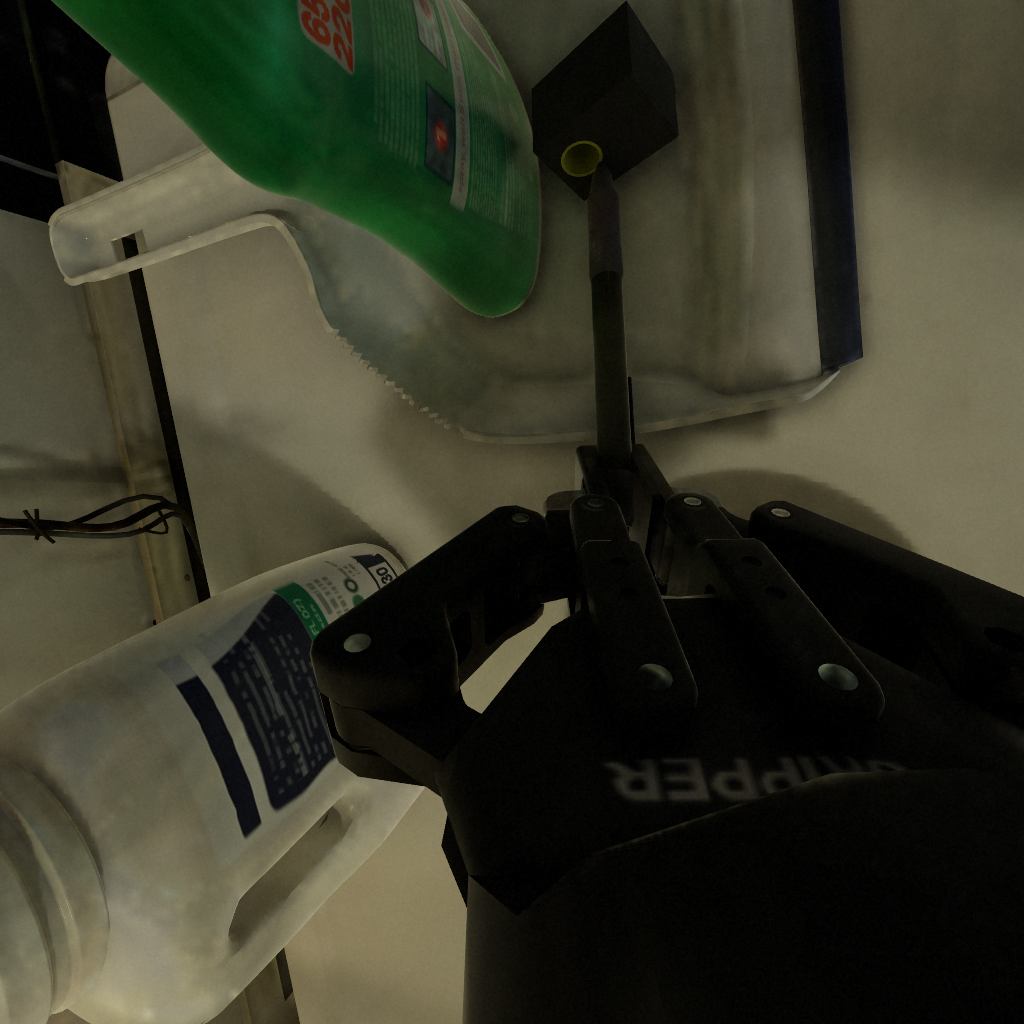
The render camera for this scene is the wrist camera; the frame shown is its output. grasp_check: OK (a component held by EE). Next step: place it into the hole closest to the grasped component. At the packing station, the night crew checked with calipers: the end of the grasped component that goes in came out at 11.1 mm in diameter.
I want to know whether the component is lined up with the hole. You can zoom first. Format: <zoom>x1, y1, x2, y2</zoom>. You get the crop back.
<zoom>530, 90, 670, 230</zoom>
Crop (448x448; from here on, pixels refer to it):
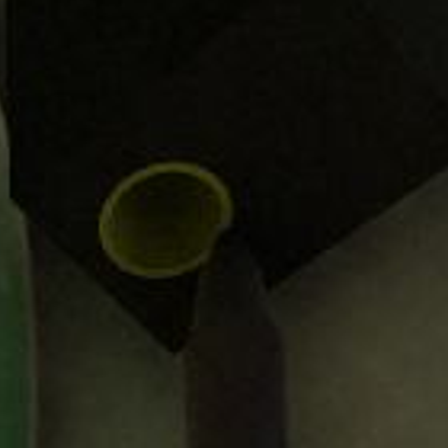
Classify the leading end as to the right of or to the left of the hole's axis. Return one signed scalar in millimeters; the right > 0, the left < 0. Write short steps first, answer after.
Leading end at (227, 238), hole at (165, 222)
Gap along the axis ≈ 1.8 mm
Pushed straight in, it lands at (227, 224)
Its miss has a component of 62.0 px to the right
Scale that way ≈ 9.33 px/mm
Offset = 62.0 / 9.33 = 6.6 mm
Answer: 6.6
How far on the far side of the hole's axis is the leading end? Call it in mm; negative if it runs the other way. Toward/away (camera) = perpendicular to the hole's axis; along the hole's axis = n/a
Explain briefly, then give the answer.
Leading end at (227, 238), hole at (165, 222)
Gap along the axis ≈ 1.8 mm
Pushed straight in, it lands at (227, 224)
Its miss has a component of 13.3 px further from the camera
Scale that way ≈ 7.79 px/mm
Offset = 13.3 / 7.79 = 1.7 mm
Answer: 1.7
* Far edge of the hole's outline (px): (168, 269)
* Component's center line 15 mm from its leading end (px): (233, 349)
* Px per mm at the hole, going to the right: 9.3
